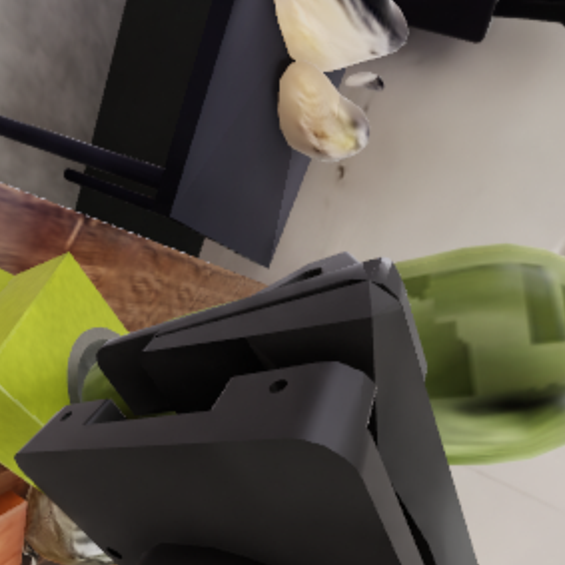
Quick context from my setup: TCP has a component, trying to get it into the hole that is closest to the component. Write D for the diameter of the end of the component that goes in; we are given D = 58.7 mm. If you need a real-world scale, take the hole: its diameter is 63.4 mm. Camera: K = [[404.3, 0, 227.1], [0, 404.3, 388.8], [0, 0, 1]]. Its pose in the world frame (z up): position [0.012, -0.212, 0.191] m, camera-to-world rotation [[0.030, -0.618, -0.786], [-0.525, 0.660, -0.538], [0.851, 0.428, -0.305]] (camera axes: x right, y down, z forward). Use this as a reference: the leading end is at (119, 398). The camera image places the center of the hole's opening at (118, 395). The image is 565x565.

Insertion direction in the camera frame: [-0.92, 0.23, 0.33]
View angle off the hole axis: 56°
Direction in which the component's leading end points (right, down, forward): [-0.81, 0.09, 0.58]
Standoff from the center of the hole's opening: 8.3 mm
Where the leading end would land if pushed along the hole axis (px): (105, 402)
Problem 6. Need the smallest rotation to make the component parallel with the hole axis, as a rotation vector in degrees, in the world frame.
[14, -4, -10]
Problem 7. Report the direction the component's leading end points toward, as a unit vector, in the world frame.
[-0.54, 0.17, -0.83]
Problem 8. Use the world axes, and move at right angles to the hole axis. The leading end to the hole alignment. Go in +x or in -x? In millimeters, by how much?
-x, 7.4 mm
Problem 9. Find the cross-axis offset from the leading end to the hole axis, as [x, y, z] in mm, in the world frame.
[-7.4, -10.5, -2.1]
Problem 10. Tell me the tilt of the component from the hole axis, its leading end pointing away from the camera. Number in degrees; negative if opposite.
17
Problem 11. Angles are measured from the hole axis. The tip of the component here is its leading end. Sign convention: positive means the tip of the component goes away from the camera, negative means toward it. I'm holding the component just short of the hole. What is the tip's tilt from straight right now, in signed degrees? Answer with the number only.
17
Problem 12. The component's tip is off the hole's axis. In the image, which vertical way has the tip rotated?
Up
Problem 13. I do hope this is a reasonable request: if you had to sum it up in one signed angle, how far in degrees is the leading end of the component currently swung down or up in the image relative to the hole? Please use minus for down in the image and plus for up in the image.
+5°
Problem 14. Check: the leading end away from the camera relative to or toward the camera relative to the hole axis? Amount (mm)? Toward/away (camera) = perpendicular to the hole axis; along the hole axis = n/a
Toward, 12.9 mm
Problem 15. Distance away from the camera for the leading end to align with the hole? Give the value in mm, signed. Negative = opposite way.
12.9
